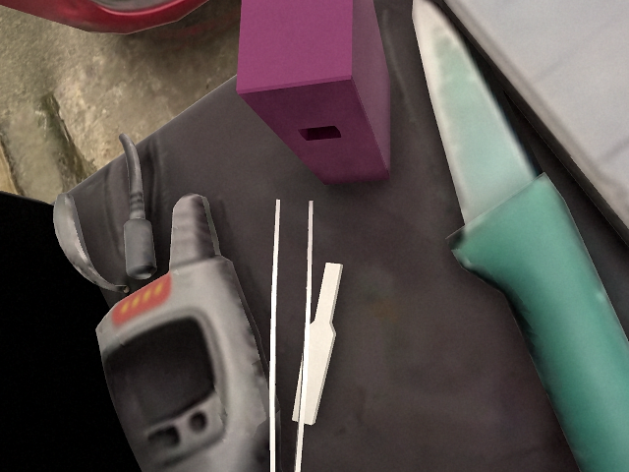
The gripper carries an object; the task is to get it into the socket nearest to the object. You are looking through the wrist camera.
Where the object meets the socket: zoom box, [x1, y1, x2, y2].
[190, 70, 430, 310]
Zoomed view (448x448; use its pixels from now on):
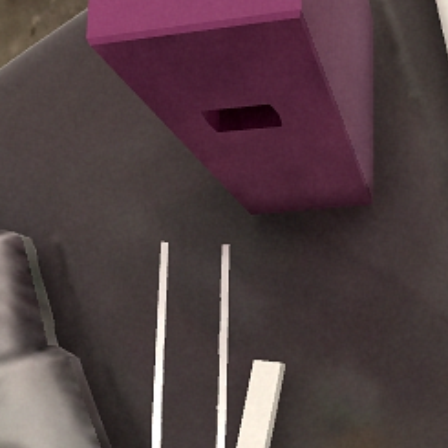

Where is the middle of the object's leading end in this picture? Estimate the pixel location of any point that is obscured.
[195, 245]

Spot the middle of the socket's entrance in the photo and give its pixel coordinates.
[242, 118]

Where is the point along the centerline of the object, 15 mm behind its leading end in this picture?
[191, 353]

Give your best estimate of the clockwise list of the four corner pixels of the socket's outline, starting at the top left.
[198, 111], [272, 103], [285, 126], [215, 132]

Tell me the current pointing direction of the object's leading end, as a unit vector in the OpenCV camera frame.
[0.01, -0.92, 0.38]

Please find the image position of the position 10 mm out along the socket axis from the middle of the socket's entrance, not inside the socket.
[240, 190]

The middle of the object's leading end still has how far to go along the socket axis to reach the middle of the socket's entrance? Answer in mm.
18 mm

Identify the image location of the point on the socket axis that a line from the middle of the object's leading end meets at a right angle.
[239, 246]

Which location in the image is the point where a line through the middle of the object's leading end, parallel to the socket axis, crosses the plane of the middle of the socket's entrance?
[199, 118]

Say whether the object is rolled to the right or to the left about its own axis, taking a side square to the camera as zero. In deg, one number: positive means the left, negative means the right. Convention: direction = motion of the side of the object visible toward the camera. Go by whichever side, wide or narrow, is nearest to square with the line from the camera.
0

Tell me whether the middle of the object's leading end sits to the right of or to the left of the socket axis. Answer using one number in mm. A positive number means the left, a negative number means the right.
6

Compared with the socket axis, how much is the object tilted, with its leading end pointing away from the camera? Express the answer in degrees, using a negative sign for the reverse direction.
14

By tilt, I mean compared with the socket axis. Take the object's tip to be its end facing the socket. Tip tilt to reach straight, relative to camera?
14° toward the camera.

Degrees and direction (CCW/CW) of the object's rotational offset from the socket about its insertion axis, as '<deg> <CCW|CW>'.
20 CW

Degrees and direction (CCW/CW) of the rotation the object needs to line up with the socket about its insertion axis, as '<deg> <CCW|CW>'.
20 CCW
